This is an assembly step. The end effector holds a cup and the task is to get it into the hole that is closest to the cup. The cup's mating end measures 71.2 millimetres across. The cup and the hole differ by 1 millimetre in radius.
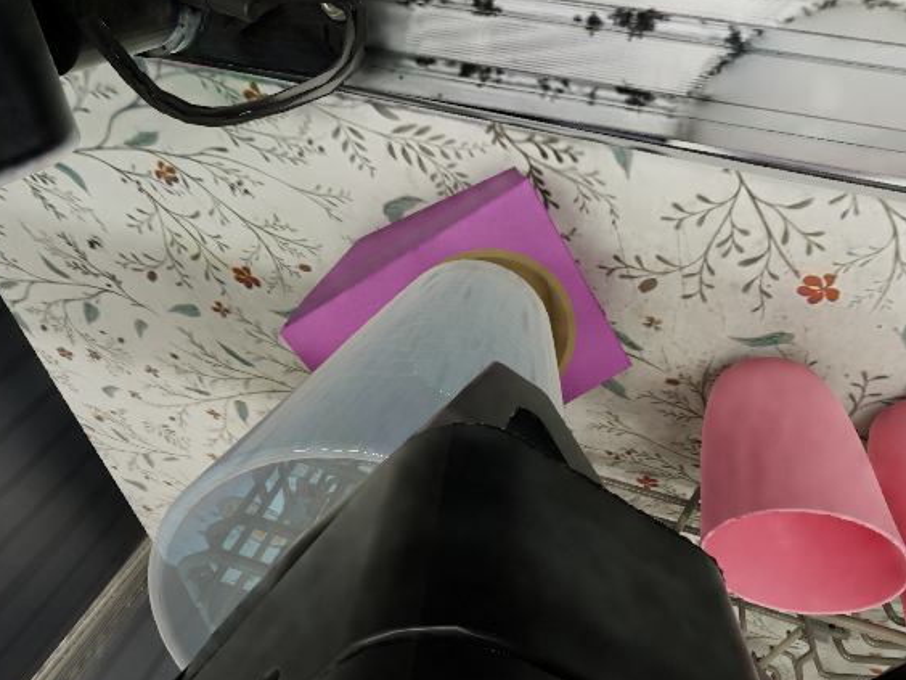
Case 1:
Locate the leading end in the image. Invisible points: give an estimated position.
[472, 334]

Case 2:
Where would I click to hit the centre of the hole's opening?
[487, 337]

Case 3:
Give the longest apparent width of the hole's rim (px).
165

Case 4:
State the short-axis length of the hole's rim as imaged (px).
152

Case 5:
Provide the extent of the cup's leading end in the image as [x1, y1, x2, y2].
[396, 258, 551, 402]

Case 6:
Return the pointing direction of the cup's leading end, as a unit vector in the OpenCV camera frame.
[0.10, -0.34, 0.93]

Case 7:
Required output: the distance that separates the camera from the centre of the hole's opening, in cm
23.8 cm

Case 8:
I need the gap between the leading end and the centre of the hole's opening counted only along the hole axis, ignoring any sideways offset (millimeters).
8.2

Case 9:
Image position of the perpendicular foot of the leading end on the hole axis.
[489, 344]

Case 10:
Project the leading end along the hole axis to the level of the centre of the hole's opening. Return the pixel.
[471, 327]

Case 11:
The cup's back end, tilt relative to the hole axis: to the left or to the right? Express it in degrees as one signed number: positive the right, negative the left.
-13

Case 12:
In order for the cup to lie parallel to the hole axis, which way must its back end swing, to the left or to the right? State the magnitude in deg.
13 deg right

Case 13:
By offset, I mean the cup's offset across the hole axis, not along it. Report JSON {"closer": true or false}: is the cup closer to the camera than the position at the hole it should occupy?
{"closer": true}
